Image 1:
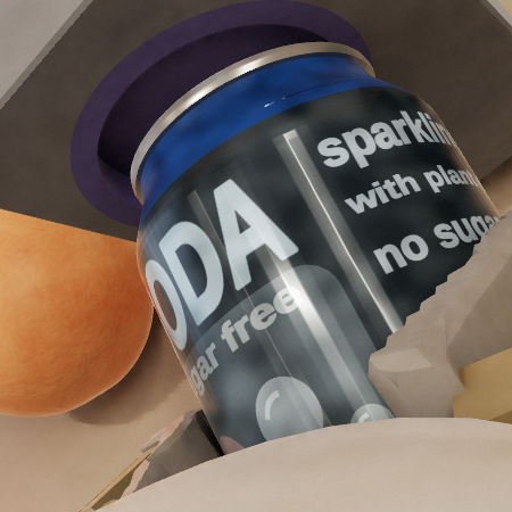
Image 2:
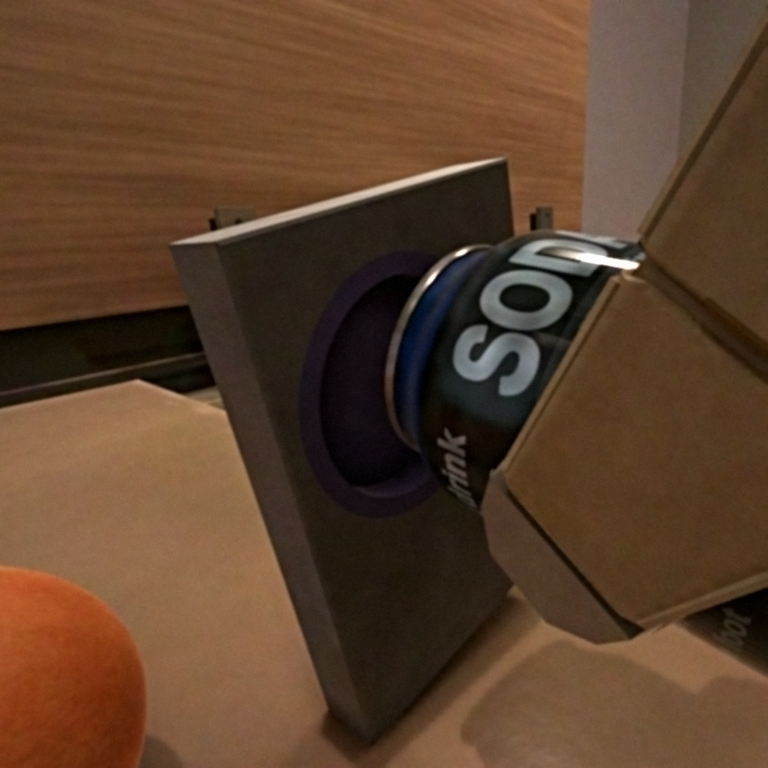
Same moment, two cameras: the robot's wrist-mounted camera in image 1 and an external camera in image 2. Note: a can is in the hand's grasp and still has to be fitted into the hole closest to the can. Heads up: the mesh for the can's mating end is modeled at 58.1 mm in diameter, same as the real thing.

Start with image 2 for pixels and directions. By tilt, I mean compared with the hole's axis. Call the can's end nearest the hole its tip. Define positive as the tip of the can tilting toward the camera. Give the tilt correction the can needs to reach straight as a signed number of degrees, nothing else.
-2
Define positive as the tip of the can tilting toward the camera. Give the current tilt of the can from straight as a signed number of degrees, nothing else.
2
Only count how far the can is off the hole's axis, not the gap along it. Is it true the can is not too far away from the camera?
No
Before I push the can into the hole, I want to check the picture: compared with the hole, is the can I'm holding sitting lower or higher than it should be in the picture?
higher
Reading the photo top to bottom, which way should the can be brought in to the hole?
Toward the bottom
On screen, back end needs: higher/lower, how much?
Higher, 9°
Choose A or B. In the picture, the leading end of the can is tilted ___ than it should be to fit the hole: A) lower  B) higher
B
